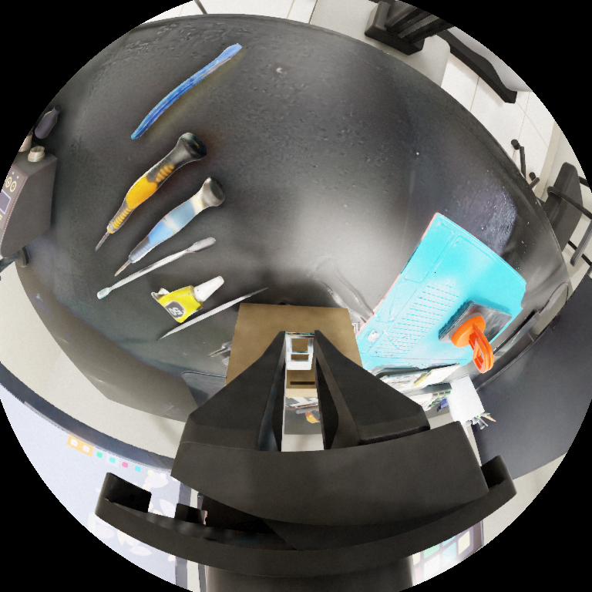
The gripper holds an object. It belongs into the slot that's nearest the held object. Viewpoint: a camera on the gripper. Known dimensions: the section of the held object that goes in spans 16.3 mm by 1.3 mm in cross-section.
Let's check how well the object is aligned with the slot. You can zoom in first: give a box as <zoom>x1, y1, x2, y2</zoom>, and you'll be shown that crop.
<zoom>240, 300, 340, 400</zoom>
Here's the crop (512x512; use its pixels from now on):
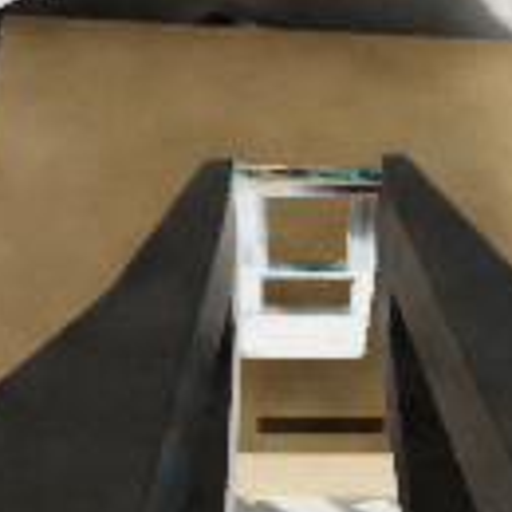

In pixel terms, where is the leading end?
[300, 354]

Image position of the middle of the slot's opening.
[322, 425]

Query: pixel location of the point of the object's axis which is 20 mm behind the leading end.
[306, 268]

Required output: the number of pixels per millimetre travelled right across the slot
7.3

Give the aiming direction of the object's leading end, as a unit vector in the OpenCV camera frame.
[-0.03, 0.76, 0.65]

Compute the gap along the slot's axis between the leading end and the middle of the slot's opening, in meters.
0.012

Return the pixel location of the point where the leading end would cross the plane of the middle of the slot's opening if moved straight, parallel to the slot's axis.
[290, 394]

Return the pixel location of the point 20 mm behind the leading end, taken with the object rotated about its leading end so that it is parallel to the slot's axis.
[319, 272]

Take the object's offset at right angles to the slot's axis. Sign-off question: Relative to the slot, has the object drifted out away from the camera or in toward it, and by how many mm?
Out away from the camera, 4 mm

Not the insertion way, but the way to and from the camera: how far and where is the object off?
4 mm too far from the camera

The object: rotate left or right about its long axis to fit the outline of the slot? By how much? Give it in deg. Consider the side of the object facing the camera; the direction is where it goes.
2° right

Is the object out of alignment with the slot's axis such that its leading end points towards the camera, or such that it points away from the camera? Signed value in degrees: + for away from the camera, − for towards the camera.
0

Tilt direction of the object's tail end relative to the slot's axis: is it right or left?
left

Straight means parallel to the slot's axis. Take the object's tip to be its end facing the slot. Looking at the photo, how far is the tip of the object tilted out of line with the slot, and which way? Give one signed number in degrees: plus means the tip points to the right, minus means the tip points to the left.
4°
